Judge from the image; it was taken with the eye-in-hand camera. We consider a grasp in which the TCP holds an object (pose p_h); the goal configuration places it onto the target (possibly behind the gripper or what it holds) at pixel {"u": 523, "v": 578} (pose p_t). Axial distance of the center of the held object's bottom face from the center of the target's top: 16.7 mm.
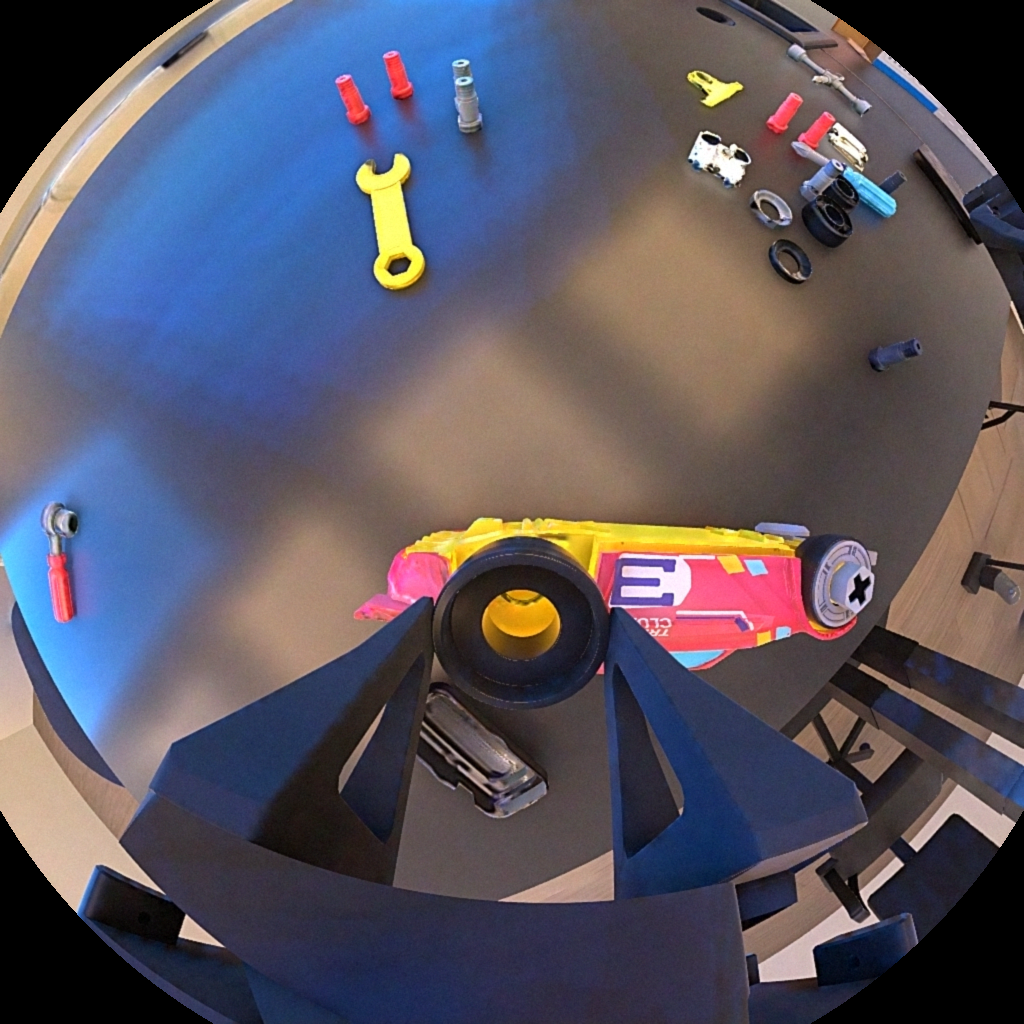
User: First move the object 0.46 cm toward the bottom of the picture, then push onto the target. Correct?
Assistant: Not yet. That move goes the wrong way. Swing the object's tail end 6° toward the top of the picture, pivoting on its leading end. Move the object 0.46 cm toward the top of the picture. Then guide it straight on.
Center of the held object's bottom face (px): [522, 605]
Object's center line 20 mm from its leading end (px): [520, 634]
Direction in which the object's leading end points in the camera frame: [0.05, -0.16, 0.99]
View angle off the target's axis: 13°
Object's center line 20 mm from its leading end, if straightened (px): [522, 626]
